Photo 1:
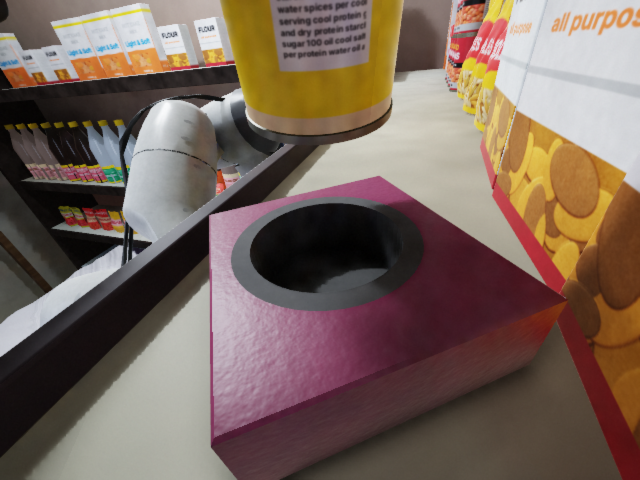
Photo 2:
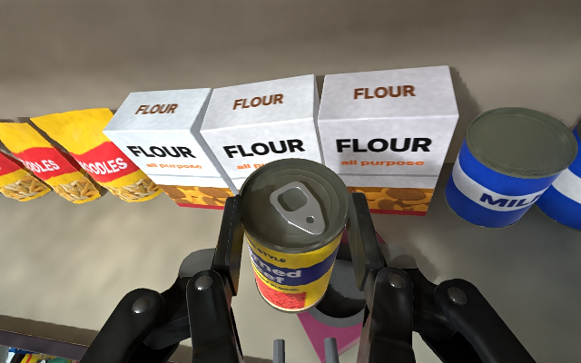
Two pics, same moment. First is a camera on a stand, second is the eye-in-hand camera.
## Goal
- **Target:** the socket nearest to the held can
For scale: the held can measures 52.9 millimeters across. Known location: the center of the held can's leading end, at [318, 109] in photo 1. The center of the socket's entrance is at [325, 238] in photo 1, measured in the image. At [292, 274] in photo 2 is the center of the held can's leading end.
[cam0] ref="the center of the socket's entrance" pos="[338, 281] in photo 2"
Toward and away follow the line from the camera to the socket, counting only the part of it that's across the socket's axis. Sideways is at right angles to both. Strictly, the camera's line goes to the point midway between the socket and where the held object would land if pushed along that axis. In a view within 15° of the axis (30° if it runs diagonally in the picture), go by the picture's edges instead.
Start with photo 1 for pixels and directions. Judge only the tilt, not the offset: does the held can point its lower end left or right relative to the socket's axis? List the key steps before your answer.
Lower end at [318, 109]
30 mm back along its center line: [312, 3]
If it were straight, that would be at [309, 4]
The difference has a component of 2.8 px right
At about 3.33 px/mm, that's 2.8 / 3.33 = 0.8 mm
Its back end leans asin(0.8 / 30) = 2° that way, so its lower end points left
Answer: left
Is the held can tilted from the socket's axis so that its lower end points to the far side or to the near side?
far side
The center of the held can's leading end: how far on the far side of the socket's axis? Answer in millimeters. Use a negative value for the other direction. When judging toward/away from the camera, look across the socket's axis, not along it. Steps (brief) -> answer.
Photo 1: lower end at [318, 109], socket at [325, 238]
Photo 2: lower end at [292, 274], socket at [338, 281]
Let g be the gap along the axis, d the offset away from photo 1's camera, and s the offset to the right in photo 1
s ≈ 2.1 mm
In photo 1 it looks 47.9 mm out along the axis: 0.83 g + 0.56 d - 0.01 s = 47.9
In photo 2 it looks -30.2 mm across the axis (right is positive): -1.0 d - 0.02 s = -30.2
Solving: g = 37.4 mm, d = 30.2 mm
Answer: 30.2
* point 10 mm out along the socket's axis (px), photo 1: [322, 213]
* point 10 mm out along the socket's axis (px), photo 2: [337, 278]
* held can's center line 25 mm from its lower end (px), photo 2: [292, 259]
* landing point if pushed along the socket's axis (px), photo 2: [301, 288]
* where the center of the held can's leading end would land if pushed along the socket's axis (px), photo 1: [326, 200]
